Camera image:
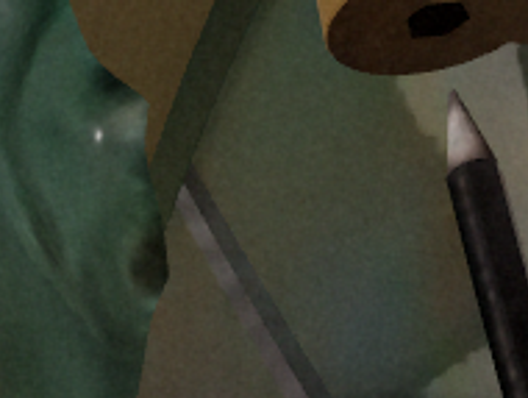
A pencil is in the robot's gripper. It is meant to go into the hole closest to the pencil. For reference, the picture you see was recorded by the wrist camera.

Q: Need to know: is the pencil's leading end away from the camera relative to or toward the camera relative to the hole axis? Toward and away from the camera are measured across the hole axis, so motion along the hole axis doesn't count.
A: Away
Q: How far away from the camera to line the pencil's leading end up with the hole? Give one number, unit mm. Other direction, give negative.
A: -9.4
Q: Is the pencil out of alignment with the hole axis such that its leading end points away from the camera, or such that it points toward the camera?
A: Away
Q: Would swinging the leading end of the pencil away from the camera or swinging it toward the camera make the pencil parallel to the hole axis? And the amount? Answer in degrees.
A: 3.9° toward
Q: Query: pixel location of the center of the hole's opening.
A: (435, 20)
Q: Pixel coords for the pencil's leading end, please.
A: (452, 92)
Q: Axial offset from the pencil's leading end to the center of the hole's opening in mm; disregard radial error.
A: 5.9 mm
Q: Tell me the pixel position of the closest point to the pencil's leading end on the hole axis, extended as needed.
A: (444, 58)
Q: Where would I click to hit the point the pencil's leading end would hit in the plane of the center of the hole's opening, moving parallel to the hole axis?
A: (443, 55)
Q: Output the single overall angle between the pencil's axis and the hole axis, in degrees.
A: 4.0
